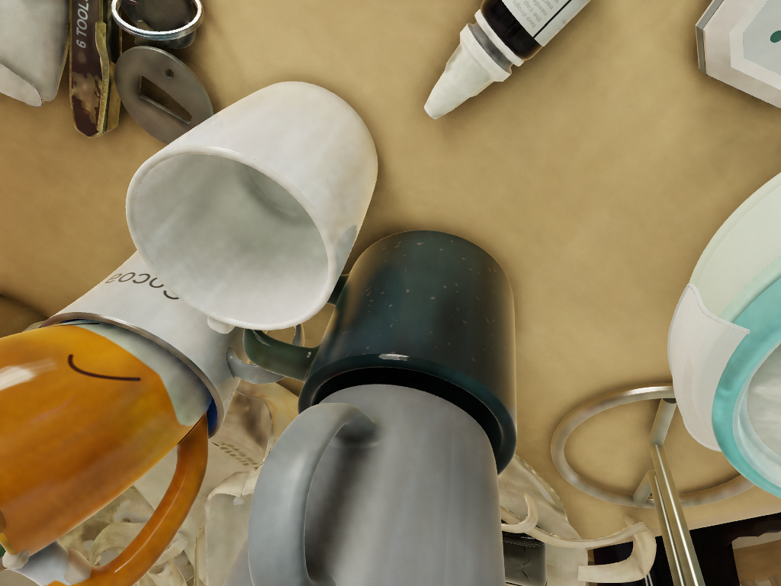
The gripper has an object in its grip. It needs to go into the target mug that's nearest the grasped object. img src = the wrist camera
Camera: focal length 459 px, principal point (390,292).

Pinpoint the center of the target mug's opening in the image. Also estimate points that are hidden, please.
(402,436)
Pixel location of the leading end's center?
(398,443)
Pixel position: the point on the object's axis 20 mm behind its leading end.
(389,490)
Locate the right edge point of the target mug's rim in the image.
(502,459)
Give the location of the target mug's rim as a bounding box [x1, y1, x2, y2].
[306, 368, 504, 490]
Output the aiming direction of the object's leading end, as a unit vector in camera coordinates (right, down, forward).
[0.19, -0.62, 0.76]
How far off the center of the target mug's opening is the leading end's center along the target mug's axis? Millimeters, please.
7 mm
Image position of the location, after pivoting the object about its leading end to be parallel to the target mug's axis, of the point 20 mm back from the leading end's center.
(389,490)
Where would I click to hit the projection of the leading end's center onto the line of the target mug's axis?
(399,451)
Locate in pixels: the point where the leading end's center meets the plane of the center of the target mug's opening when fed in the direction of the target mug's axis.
(401,429)
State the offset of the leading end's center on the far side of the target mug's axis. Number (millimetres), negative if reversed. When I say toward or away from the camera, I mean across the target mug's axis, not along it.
-5
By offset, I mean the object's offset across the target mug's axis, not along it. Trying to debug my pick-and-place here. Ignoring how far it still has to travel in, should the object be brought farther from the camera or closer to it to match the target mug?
Farther
